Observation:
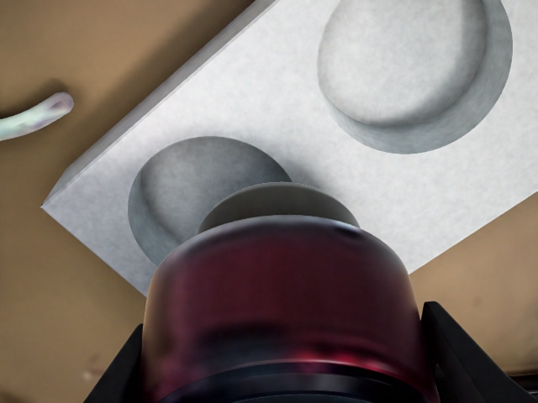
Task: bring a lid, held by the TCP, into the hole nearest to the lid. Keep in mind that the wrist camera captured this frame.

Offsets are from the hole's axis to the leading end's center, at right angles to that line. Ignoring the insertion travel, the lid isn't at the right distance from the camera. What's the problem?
It's too close to the camera.

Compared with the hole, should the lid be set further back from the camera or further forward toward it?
Further back

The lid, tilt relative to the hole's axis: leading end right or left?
Left

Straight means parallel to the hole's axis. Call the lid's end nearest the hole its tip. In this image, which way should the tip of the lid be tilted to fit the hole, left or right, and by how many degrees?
Right, 2 degrees

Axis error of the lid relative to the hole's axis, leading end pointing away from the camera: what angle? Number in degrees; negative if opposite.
-16

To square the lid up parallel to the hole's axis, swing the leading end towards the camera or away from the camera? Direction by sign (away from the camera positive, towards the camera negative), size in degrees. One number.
16

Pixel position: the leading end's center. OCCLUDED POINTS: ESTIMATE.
(278, 236)

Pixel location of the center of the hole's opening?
(215, 217)

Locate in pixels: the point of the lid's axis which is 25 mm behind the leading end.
(283, 306)

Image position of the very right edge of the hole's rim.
(302, 220)

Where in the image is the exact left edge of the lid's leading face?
(199, 236)

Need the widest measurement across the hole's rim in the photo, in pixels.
174

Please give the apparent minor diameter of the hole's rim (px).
150

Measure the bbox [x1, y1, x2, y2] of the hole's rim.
[127, 136, 301, 287]

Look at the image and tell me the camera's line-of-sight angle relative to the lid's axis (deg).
48

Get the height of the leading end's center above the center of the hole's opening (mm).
13.9

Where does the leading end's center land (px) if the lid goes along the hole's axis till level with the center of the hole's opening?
(277, 214)
